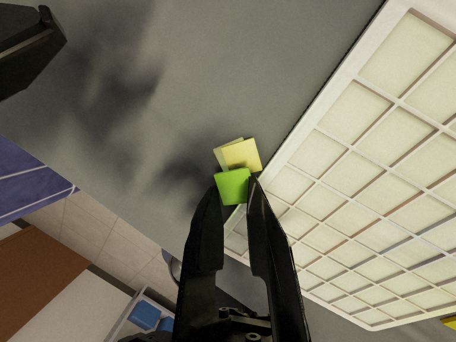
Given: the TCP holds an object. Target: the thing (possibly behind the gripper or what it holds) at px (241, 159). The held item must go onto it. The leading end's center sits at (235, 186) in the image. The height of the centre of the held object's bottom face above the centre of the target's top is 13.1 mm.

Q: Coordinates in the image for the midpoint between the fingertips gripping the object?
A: (233, 182)
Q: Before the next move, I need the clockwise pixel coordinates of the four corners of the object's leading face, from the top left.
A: (214, 173), (248, 166), (257, 199), (224, 203)
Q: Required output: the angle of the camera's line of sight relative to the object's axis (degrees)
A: 28
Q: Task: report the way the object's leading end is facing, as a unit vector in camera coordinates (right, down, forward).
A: [0.27, -0.31, 0.91]
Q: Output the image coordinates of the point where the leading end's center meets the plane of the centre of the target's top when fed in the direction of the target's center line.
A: (238, 178)
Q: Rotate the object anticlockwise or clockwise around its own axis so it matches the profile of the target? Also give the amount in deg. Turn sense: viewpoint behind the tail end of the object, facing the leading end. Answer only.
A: 2° anticlockwise
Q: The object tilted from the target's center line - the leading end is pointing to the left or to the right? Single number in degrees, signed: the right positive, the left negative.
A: 5
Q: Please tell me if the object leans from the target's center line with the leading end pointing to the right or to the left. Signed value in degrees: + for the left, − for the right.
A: -5
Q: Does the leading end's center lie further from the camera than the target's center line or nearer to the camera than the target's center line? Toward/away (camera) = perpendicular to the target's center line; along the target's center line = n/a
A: further
